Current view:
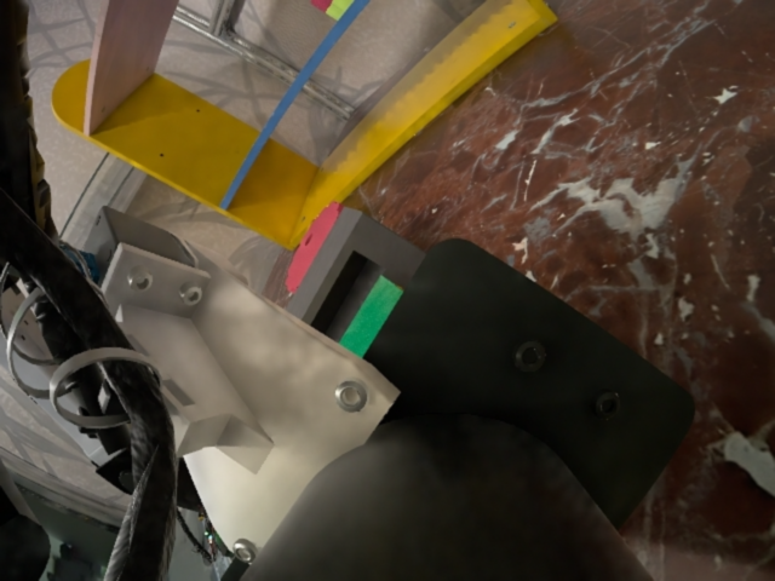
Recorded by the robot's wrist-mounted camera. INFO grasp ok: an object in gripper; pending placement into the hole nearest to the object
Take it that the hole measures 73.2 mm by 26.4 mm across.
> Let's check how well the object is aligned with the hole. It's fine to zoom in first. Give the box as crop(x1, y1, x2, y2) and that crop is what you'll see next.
crop(290, 190, 510, 410)
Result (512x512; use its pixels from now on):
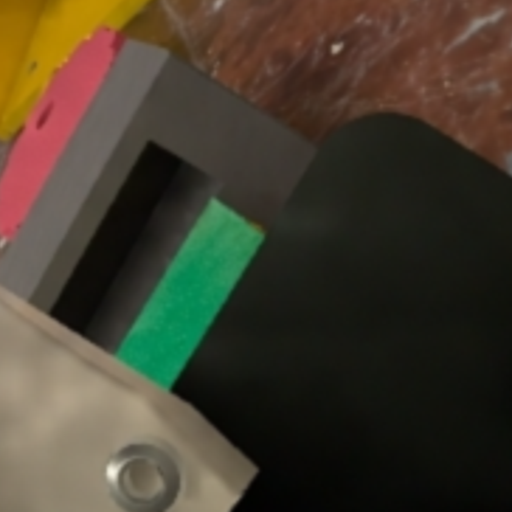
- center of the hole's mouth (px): (120, 276)
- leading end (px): (176, 320)
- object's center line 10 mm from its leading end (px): (188, 333)
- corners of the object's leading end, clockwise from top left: (211, 196), (270, 232), (144, 433), (82, 407)
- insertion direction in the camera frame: [-0.37, -0.28, 0.88]
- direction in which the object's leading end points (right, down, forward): [-0.37, -0.28, 0.88]
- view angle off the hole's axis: 24.8 degrees
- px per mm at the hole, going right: 3.5
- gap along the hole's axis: 8.5 mm
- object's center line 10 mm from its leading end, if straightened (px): (188, 333)
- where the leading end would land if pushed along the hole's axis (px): (166, 309)
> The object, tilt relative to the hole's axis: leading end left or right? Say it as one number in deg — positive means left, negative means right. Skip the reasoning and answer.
-0.2
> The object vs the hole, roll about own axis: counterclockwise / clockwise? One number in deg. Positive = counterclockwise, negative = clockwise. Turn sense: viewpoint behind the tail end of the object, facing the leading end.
-1.4
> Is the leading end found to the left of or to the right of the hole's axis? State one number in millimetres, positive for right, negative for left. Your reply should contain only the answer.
13.0
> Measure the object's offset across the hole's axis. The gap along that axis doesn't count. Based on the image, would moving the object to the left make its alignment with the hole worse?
No
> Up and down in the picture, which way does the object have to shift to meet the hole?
Up
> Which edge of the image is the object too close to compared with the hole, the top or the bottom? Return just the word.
bottom
